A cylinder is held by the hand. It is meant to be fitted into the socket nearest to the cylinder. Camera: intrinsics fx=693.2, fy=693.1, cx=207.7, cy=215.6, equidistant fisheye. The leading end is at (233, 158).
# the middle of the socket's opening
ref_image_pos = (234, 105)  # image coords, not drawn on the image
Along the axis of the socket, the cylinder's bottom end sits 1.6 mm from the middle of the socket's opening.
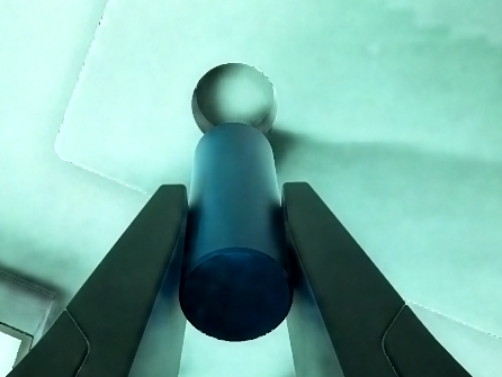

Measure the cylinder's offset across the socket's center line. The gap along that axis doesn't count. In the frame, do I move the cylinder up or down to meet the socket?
up
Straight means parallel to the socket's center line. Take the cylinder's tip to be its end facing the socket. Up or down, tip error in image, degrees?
Up 8°
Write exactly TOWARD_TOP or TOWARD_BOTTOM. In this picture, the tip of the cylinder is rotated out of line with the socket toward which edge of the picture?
TOWARD_TOP
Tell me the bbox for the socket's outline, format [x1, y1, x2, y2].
[192, 62, 276, 146]
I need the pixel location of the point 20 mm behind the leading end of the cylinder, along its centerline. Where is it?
(234, 203)
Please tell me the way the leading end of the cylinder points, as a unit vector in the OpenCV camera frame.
[0.03, -0.46, 0.89]
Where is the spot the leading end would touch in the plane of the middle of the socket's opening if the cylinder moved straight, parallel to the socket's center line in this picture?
(233, 156)
